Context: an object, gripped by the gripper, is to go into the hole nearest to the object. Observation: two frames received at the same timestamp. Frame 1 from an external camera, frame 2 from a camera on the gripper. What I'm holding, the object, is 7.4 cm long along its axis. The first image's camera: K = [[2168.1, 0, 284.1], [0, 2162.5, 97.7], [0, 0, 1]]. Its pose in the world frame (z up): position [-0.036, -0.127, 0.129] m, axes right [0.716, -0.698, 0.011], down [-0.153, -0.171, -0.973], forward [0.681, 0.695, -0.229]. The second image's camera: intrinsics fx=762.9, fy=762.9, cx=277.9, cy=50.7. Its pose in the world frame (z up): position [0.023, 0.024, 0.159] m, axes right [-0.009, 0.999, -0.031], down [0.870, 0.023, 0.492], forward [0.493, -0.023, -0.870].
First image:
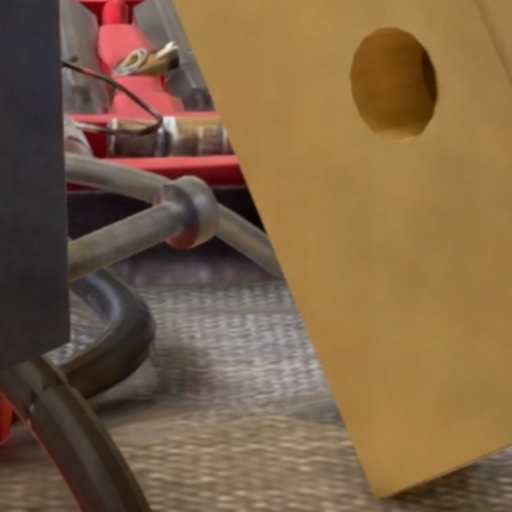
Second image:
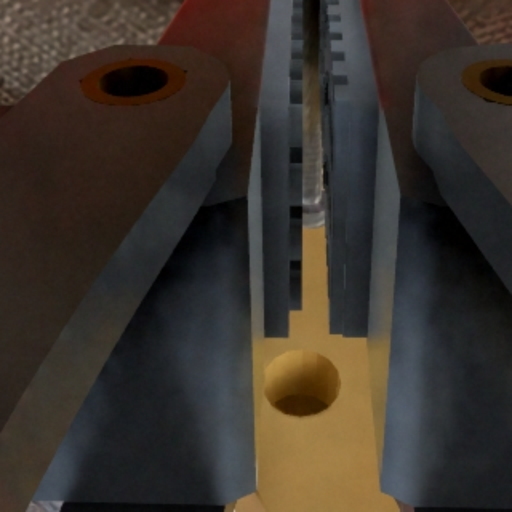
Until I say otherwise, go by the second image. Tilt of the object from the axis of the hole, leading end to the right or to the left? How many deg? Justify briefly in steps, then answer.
Leading end at [309, 220]
30 mm back along its center line: [311, 40]
If it were straight, that would be at [315, 52]
The difference has a component of 5.2 px to the left
At about 7.25 px/mm, that's 5.2 / 7.25 = 0.7 mm
Its rear end leans asin(0.7 / 30) = 1° that way, so its leading end points to the right
So: 1° right

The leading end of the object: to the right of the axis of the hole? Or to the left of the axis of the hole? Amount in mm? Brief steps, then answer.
Leading end at [309, 220], hole at [301, 382]
Gap along the axis ≈ 27.1 mm
Pushed straight in, it lands at [304, 340]
Its miss has a component of 1.6 px to the right
Scale that way ≈ 5.97 px/mm
Offset = 1.6 / 5.97 = 0.3 mm
So: 0.3 mm right

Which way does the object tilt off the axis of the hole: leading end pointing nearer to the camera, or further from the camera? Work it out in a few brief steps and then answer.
If it were straight, the object would be seen about 48° from end-on
It's seen about 55° from end-on
Its rear end leans 55 - 48 = 7° further from the camera, so its leading end points nearer to the camera
So: nearer

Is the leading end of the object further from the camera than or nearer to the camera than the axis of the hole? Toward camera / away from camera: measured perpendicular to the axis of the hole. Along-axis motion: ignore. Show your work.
The second image: leading end at [309, 220], hole at [301, 382]
The first image: leading end at [201, 205], hole at [392, 83]
Let g be the gap along the axis, d the offset away from the second image's camera, and s the offset to the right in the second image
s ≈ 0.3 mm
In the second image it looks 23.1 mm out along the axis: 0.6 g + 0.8 d = 23.1
In the first image it looks 7.8 mm across the axis (down is positive): 0.94 d - 0.35 s = 7.8
Solving: g = 27.3 mm, d = 8.4 mm
So: further
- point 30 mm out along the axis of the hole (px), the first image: [183, 129]
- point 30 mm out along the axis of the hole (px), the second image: [306, 245]
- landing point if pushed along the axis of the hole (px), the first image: [387, 158]
